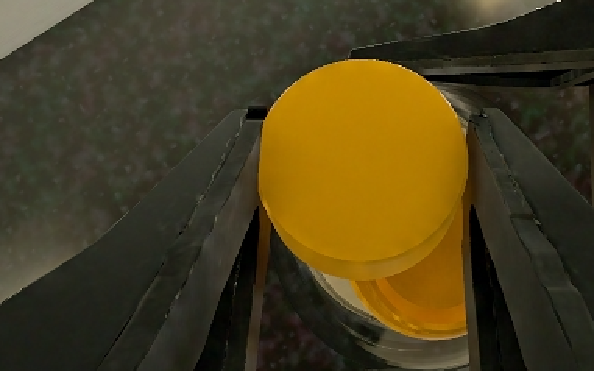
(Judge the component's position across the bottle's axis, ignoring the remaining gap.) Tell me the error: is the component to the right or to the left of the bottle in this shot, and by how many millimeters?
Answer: To the left, 12 millimeters

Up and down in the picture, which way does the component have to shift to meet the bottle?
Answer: Down

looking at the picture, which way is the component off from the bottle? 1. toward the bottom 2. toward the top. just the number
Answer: 2

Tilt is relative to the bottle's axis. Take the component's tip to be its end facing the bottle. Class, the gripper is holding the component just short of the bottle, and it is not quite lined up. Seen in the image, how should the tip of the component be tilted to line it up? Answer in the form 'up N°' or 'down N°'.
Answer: up 15°

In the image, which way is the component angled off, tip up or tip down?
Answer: Tip down
